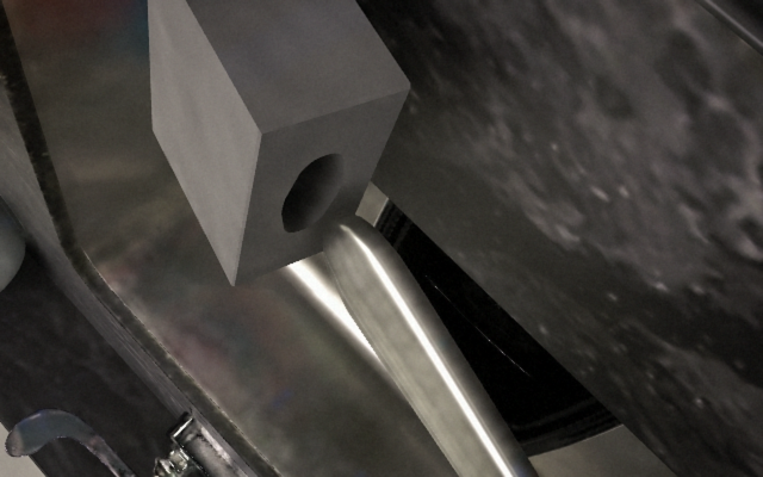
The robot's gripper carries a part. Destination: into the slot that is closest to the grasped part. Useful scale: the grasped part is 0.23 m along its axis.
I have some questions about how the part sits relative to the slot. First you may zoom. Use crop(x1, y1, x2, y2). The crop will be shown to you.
crop(170, 87, 560, 477)
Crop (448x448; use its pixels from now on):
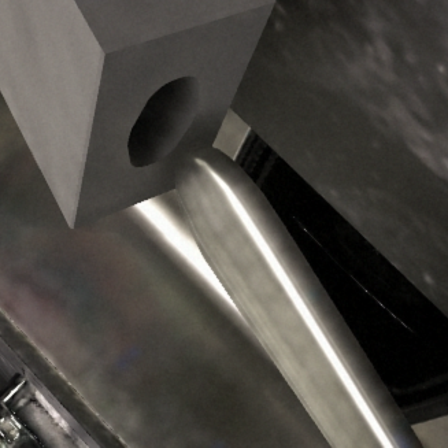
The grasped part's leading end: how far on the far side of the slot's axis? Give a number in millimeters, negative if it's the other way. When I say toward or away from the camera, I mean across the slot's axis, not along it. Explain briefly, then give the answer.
Leading end at (183, 153), slot at (163, 125)
Gap along the axis ≈ 1.7 mm
Pushed straight in, it lands at (178, 144)
Its miss has a component of 23.9 px away from the camera
Scale that way ≈ 2.75 px/mm
Offset = 23.9 / 2.75 = 8.7 mm
Answer: 8.7
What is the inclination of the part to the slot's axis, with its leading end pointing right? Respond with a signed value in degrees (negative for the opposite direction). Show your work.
Leading end at (183, 153)
30 mm back along its center line: (299, 329)
If it were straight, that would be at (288, 335)
The difference has a component of 12.5 px right
At about 7.46 px/mm, that's 12.5 / 7.46 = 1.7 mm
Its back end leans asin(1.7 / 30) = 3° that way, so its leading end points left
Answer: -3
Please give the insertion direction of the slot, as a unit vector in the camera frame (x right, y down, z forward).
[-0.49, -0.82, 0.30]
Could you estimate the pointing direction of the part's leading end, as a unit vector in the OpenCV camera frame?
[-0.54, -0.80, 0.27]
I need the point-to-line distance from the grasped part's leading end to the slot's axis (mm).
8.7 mm
